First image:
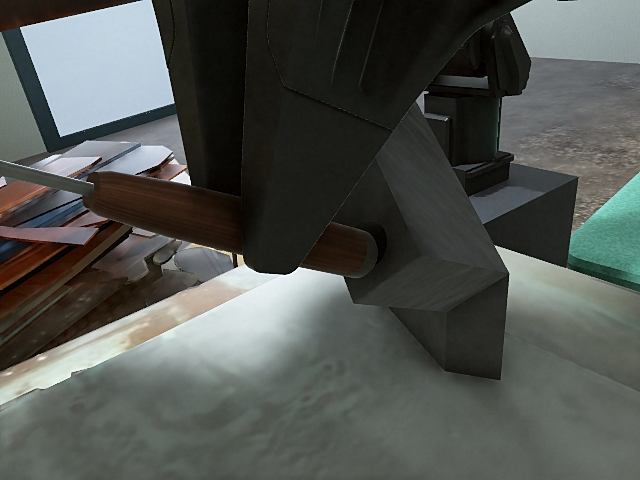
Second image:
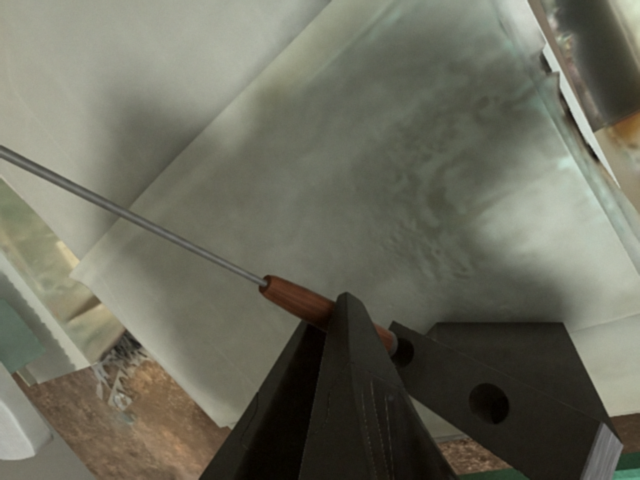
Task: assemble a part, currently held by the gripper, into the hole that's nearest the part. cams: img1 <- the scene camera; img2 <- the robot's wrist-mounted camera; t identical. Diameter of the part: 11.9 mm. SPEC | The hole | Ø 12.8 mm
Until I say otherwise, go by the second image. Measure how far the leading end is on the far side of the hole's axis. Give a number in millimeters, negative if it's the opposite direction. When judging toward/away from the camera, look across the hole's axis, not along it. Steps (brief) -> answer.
The second image: leading end at (387, 345), hole at (400, 352)
The first image: leading end at (362, 255), hole at (367, 244)
Let g be the gap along the axis, d the offset away from the second image's camera, and s the offset downward in the second image
s ≈ 0.2 mm
In the second image it looks 5.8 mm out along the axis: 0.55 g + 0.83 d = 5.8
In the first image it looks 0.6 mm out along the axis: 0.65 g - 0.5 d - 0.57 s = 0.6
Solving: g = 4.3 mm, d = 4.1 mm
=> 4.1
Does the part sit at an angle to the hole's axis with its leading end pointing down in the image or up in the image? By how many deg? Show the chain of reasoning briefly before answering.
Leading end at (387, 345)
50 mm back along its center line: (309, 306)
If it were straight, that would be at (311, 300)
The difference has a component of 6.4 px down in the image
At about 2.94 px/mm, that's 6.4 / 2.94 = 2.2 mm
Its rear end leans asin(2.2 / 50) = 3° that way, so its leading end points up in the image
=> 3° up
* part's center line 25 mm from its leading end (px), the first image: (291, 238)
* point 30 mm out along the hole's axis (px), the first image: (280, 226)
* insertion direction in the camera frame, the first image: [0.70, 0.14, 0.70]
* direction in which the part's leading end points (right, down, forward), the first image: [0.67, 0.17, 0.72]
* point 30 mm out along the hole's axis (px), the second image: (360, 328)
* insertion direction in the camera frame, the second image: [0.65, 0.50, 0.57]
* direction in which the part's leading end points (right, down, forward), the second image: [0.66, 0.46, 0.59]
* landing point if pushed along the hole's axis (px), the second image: (393, 348)
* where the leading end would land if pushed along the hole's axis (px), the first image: (373, 257)
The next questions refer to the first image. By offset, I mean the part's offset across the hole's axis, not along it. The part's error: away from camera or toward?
Toward the camera.
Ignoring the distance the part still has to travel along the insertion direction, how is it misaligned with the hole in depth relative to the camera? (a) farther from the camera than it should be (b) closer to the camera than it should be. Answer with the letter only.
b
